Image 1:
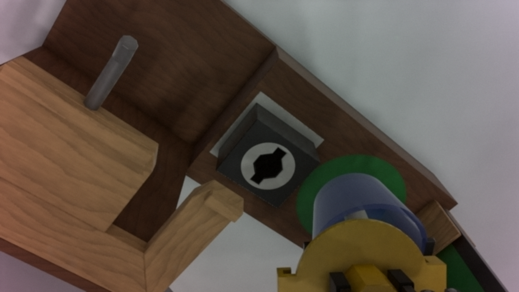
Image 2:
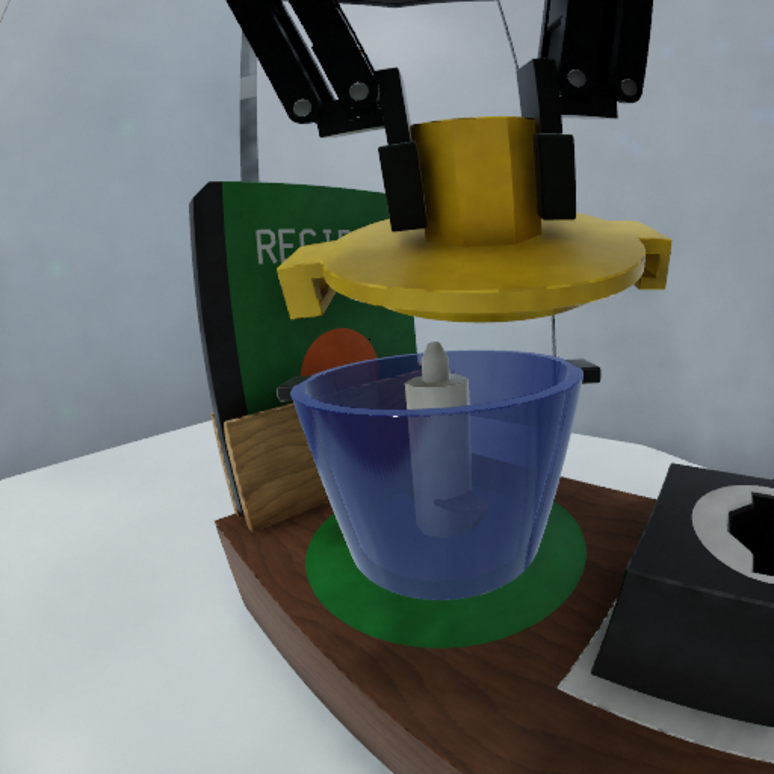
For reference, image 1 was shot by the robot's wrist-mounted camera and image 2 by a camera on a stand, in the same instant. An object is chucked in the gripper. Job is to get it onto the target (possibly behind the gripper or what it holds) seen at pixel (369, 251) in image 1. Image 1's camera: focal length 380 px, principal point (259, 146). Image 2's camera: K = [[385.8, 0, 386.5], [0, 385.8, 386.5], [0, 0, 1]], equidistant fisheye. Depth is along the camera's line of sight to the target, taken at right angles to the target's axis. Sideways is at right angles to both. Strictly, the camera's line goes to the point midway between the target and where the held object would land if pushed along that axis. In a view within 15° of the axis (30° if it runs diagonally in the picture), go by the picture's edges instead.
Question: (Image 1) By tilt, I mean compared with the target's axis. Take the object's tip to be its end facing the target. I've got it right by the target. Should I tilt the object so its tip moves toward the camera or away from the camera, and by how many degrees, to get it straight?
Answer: Tip toward the camera, 21°

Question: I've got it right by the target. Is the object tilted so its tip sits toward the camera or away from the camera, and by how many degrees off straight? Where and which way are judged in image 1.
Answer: Tip away from the camera, 21°

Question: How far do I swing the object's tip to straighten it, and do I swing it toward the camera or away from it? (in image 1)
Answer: 21°, toward the camera

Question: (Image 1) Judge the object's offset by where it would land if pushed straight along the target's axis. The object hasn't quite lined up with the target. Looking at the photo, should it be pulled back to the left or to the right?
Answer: It should be pulled back to the right.

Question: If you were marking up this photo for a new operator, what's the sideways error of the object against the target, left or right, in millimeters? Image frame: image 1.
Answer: Left, 11.6 mm

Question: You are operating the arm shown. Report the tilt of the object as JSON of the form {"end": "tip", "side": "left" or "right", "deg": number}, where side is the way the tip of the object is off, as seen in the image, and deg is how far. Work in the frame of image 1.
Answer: {"end": "tip", "side": "left", "deg": 8}

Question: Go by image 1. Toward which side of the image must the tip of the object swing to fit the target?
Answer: Right

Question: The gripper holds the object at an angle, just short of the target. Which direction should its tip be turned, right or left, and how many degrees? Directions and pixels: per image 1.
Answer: Right, 8 degrees
